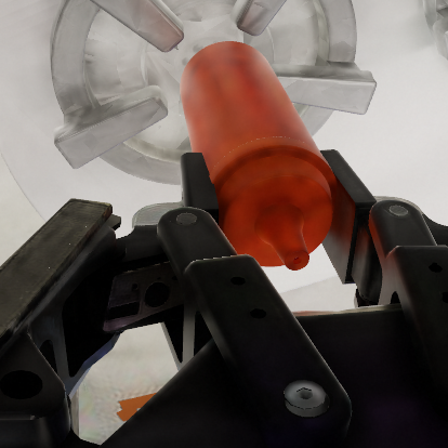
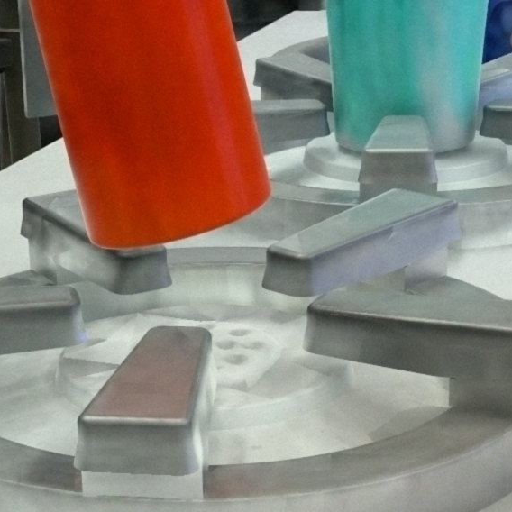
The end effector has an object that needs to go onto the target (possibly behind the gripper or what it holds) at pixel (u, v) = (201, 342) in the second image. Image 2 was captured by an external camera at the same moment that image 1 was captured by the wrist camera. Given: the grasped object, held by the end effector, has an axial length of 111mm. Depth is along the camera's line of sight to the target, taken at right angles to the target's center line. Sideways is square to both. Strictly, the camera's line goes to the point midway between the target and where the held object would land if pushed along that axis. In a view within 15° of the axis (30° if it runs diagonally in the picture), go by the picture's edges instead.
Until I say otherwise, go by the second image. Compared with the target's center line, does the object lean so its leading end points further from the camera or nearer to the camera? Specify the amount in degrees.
3 degrees nearer
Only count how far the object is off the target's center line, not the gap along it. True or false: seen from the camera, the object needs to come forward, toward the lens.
True
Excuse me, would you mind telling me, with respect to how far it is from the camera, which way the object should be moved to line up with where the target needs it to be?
Nearer the camera
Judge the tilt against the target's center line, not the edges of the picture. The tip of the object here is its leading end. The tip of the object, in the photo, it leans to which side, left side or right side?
right
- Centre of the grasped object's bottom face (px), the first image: [226, 85]
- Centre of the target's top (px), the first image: [211, 66]
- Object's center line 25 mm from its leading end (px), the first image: [236, 109]
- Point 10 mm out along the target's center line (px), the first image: [216, 78]
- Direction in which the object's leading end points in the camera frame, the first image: [-0.03, -0.38, 0.93]
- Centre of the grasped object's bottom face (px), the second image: [181, 219]
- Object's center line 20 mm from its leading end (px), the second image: [154, 118]
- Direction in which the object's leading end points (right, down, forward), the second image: [0.27, 0.93, 0.24]
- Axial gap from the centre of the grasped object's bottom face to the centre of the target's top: 24 mm
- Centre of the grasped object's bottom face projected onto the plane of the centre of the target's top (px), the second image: [185, 336]
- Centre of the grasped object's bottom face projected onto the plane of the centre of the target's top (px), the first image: [214, 56]
